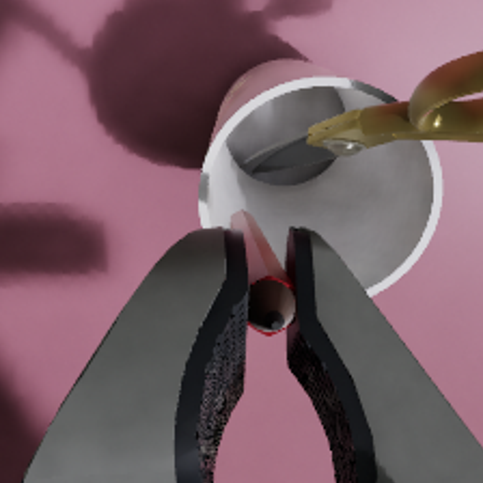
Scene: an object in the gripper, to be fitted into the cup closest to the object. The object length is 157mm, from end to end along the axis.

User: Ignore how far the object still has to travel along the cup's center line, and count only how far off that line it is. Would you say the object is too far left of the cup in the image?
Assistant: Yes
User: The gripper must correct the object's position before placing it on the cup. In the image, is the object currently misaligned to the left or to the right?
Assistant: To the left
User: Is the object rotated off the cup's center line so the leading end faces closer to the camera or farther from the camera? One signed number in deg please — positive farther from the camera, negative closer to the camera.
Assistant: 16
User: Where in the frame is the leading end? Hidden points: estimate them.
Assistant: (241, 222)
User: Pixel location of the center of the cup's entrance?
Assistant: (320, 197)
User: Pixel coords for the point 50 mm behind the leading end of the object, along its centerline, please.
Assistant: (246, 237)
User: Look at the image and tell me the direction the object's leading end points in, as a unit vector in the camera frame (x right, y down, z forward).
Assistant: [0.03, 0.01, 1.00]
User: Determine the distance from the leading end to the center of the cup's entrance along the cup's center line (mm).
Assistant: 9 mm
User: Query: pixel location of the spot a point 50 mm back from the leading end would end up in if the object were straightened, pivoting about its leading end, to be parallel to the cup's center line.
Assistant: (251, 289)
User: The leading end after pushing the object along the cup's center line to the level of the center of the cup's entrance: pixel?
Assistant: (240, 213)
